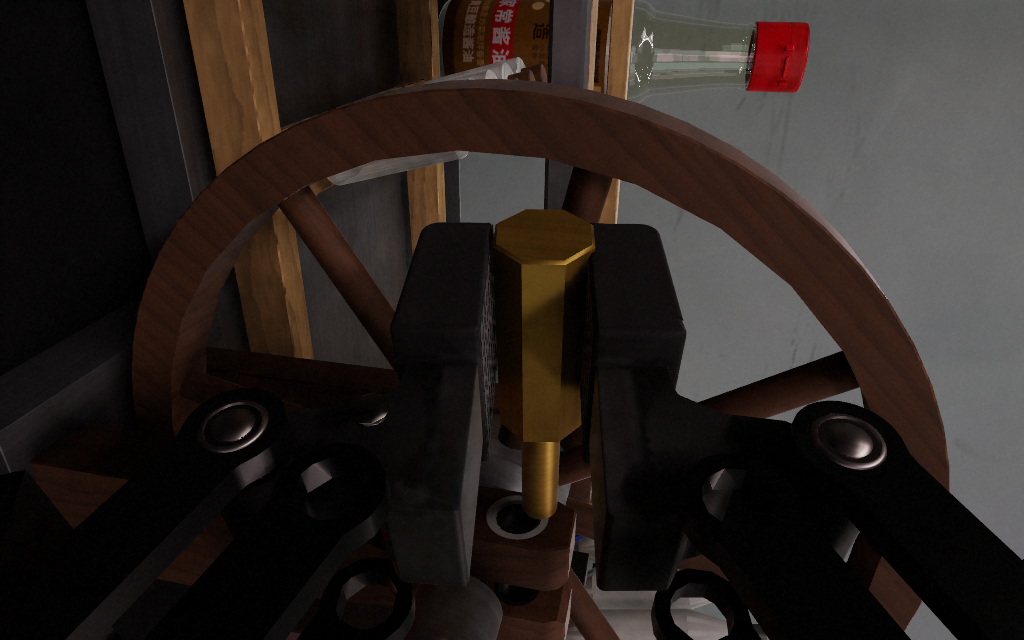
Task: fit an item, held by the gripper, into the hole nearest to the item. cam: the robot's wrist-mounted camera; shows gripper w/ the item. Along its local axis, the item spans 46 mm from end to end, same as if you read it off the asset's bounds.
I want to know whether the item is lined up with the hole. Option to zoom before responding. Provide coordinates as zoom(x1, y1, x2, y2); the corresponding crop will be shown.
zoom(370, 290, 660, 580)
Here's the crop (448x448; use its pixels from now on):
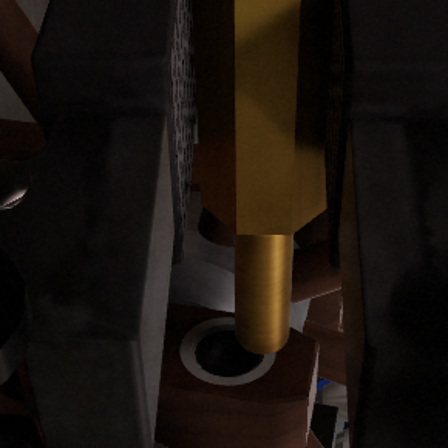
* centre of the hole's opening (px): (227, 351)
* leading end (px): (262, 336)
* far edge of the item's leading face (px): (261, 314)
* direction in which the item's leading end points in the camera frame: [0.02, 0.77, 0.64]
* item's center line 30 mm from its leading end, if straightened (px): (260, 45)
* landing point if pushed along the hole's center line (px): (262, 352)
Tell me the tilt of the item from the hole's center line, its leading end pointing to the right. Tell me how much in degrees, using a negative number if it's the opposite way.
-0.4
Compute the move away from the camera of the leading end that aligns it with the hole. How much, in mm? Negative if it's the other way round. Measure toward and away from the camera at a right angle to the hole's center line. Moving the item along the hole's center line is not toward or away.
0.3
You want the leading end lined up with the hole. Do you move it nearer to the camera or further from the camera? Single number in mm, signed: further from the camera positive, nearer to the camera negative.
0.3
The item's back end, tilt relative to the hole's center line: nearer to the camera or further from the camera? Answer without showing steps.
nearer
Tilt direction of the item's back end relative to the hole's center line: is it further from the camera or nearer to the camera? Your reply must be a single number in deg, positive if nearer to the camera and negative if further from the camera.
13.4
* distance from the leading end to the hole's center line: 3.2 mm
